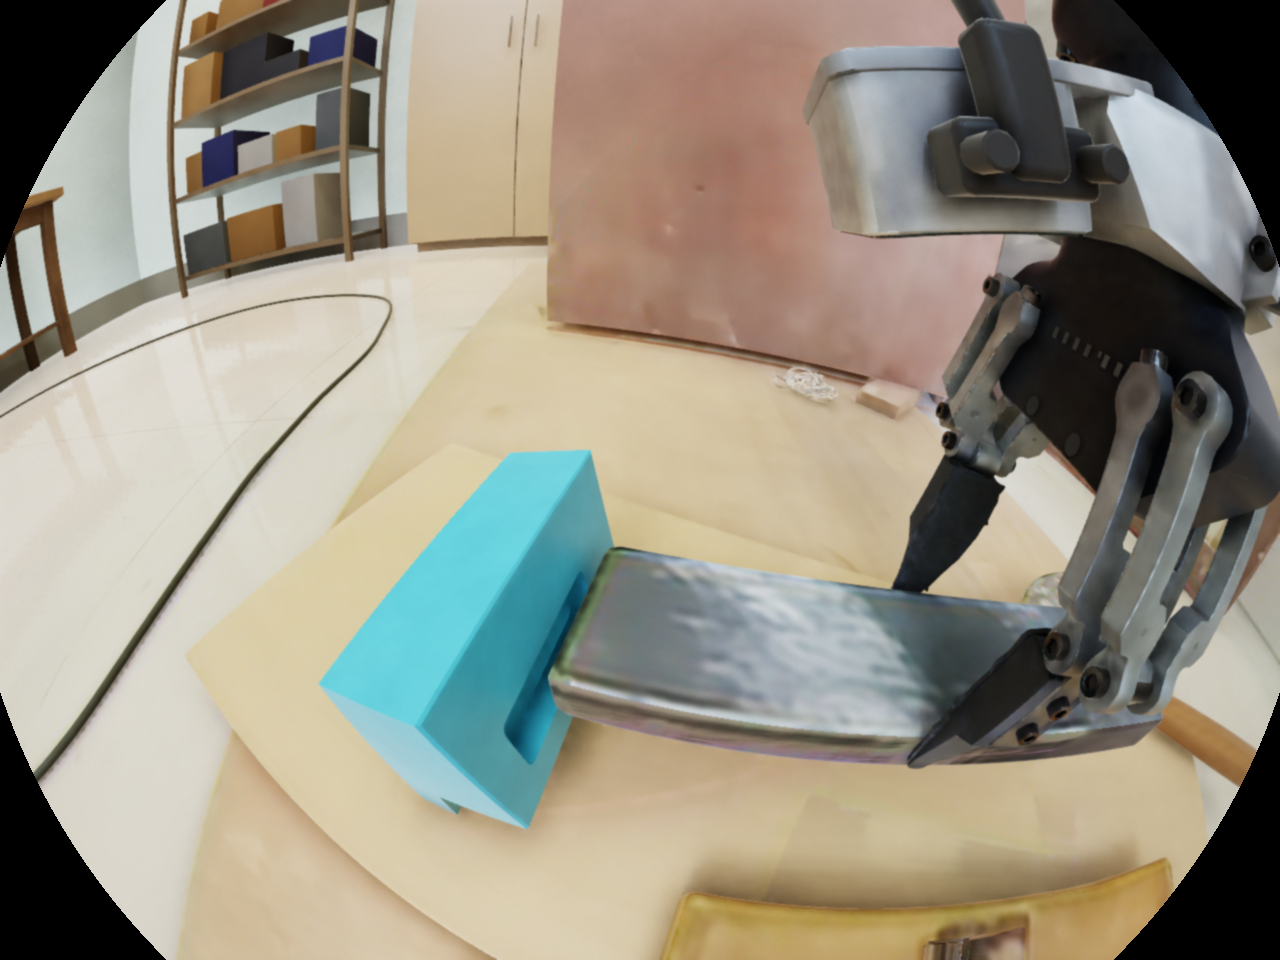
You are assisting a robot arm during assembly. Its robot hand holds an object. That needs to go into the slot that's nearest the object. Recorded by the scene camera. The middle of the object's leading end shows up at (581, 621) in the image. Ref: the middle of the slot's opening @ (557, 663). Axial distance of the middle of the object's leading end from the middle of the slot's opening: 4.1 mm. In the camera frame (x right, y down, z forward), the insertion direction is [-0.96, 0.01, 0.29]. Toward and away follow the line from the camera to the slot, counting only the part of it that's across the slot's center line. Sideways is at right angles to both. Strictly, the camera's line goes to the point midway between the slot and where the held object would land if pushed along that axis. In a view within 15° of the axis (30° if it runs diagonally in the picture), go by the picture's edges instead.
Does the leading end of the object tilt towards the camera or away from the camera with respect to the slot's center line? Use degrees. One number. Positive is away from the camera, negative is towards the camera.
-8.7

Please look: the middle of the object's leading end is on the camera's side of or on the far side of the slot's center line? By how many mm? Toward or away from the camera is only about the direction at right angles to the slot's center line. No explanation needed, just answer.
Far side, 5.5 mm

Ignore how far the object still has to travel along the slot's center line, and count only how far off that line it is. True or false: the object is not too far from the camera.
False

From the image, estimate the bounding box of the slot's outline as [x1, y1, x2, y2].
[501, 567, 596, 768]

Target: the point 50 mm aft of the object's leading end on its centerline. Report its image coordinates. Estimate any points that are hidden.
(739, 652)

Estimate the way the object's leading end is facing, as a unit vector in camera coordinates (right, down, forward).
[-0.97, -0.15, 0.19]

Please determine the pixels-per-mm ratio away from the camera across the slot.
1.4

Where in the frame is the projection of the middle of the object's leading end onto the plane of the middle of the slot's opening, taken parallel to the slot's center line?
(569, 619)
